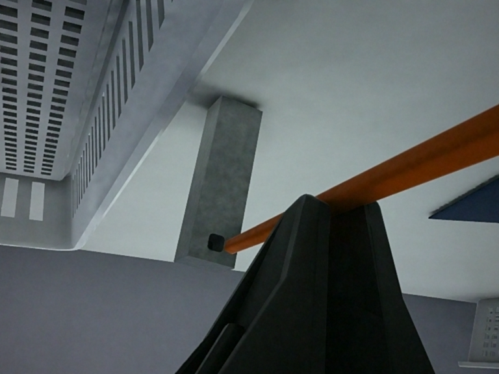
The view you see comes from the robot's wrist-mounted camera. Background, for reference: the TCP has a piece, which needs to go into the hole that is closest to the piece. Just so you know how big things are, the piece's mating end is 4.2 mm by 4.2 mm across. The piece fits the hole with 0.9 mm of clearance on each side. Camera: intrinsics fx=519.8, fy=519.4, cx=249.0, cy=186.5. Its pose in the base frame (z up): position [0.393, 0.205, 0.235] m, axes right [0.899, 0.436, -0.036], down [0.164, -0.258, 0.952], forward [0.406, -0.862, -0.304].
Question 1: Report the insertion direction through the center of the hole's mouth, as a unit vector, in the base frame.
[0.00, -1.00, 0.00]
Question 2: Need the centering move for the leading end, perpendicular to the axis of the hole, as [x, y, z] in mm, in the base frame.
[0.4, 0.0, -3.8]
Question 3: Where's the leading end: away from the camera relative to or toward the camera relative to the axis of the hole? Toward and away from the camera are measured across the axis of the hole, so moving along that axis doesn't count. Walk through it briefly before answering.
Leading end at (229, 247), hole at (216, 242)
Gap along the axis ≈ 13.3 mm
Pushed straight in, it lands at (214, 253)
Its miss has a component of 5.4 px toward the camera
Scale that way ≈ 2.59 px/mm
Offset = 5.4 / 2.59 = 2.1 mm
=> Toward
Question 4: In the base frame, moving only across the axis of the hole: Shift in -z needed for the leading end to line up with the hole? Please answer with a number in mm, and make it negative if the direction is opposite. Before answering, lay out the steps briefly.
Move down in the image ≈ -3.2 mm, along [0.46, 0.00, 0.89]
Move away from the camera ≈ 2.1 mm, along [0.89, 0.00, -0.46]
z: -3.2 × 0.89 + 2.1 × -0.46 = -3.8 mm
=> 3.8
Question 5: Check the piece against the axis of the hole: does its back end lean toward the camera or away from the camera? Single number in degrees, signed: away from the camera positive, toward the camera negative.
1
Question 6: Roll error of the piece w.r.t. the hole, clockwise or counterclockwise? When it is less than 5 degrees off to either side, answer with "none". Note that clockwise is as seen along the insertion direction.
Clockwise
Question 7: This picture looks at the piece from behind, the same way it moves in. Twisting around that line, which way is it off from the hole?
Clockwise.
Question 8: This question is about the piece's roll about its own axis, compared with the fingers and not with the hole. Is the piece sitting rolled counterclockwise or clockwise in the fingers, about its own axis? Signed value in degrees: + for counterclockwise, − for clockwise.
-4
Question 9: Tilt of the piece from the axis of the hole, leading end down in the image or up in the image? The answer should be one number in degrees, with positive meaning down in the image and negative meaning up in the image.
1
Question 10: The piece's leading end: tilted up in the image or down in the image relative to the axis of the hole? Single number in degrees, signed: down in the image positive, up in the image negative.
1
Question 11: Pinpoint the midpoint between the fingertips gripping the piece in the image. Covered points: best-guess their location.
(304, 223)
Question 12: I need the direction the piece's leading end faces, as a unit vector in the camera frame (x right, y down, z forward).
[-0.44, 0.28, 0.85]
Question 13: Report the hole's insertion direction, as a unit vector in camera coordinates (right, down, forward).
[-0.44, 0.26, 0.86]
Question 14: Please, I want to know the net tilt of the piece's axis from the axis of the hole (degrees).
1 degree
